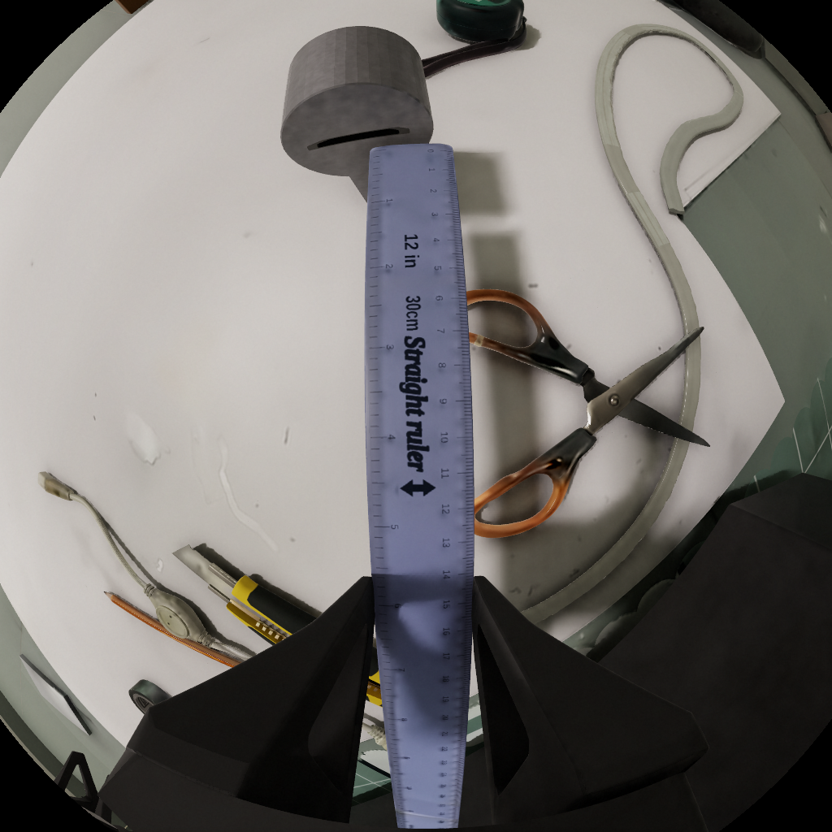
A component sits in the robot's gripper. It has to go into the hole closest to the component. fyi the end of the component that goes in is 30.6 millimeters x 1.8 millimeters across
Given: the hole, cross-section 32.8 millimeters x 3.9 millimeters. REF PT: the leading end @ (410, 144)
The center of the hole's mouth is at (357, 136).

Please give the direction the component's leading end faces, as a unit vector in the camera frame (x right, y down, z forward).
[-0.03, -1.00, 0.04]
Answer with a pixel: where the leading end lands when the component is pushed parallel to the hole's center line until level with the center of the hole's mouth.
(408, 127)
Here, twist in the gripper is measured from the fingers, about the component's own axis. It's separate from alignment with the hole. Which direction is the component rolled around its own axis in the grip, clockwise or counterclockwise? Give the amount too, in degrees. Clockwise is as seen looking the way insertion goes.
Counterclockwise, 0.1°
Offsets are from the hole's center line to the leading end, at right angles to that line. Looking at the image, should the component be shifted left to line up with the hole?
Yes
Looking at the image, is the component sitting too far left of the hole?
No
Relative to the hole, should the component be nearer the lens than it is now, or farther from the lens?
Farther
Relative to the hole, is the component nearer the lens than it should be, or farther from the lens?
Nearer
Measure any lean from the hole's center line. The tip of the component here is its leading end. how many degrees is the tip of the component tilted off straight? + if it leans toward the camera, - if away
-6.5°
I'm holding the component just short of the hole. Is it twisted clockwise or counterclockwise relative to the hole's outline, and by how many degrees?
Clockwise, 2.0 degrees.
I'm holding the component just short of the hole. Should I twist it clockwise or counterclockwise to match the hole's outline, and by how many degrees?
Counterclockwise, 2.0 degrees.
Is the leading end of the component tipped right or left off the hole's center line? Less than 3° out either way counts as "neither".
Right
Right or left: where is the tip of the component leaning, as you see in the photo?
right
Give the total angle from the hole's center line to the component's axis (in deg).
7.6°
